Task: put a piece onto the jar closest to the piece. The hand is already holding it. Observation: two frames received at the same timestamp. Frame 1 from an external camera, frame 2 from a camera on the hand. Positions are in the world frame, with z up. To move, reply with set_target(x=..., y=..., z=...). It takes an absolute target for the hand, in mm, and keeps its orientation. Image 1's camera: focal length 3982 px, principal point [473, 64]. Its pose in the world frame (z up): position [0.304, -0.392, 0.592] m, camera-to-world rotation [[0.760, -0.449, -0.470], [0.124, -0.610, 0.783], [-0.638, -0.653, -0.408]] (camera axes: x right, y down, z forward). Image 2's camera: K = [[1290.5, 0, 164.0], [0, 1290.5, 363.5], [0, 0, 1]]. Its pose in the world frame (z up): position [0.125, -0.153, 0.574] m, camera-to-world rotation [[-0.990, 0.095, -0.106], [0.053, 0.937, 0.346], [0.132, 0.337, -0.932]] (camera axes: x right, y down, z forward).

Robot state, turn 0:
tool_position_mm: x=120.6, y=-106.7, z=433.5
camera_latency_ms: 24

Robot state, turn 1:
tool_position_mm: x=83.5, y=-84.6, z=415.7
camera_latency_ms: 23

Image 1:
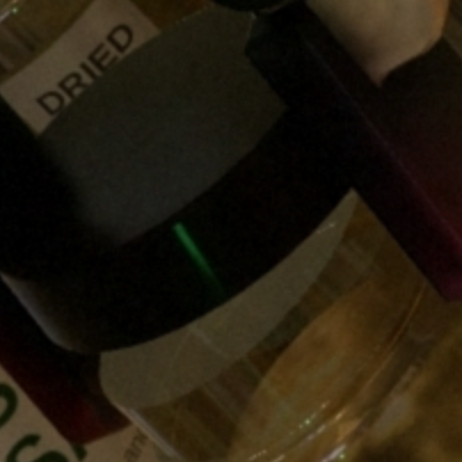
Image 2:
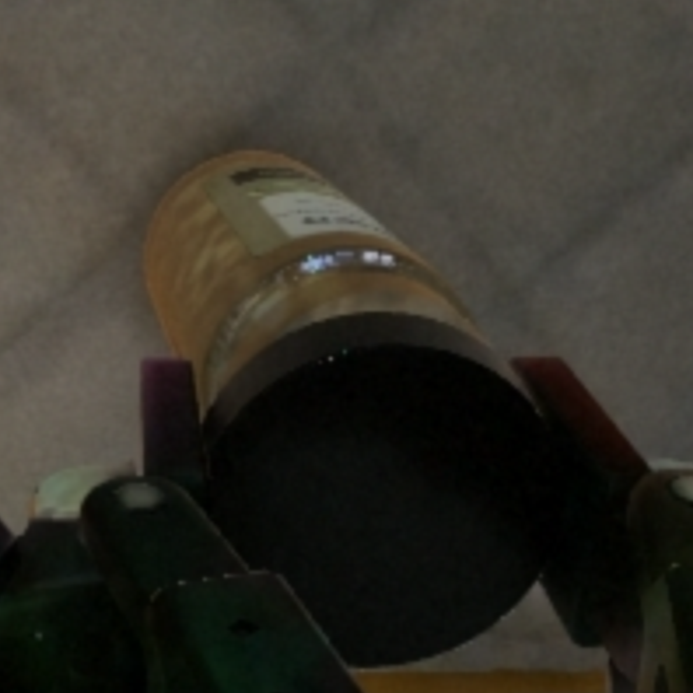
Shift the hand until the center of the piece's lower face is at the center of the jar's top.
set_target(x=81.3, y=-88.5, z=410.2)

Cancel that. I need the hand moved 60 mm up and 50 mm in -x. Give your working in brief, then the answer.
Now at x=83.5, y=-84.6, z=415.7
Move by x=-50.0, y=0.0, z=60.0
x: 83.5 - 50.0 = 33.5
y: -84.6 + 0.0 = -84.6
z: 415.7 + 60.0 = 475.7
=> set_target(x=33.5, y=-84.6, z=475.7)
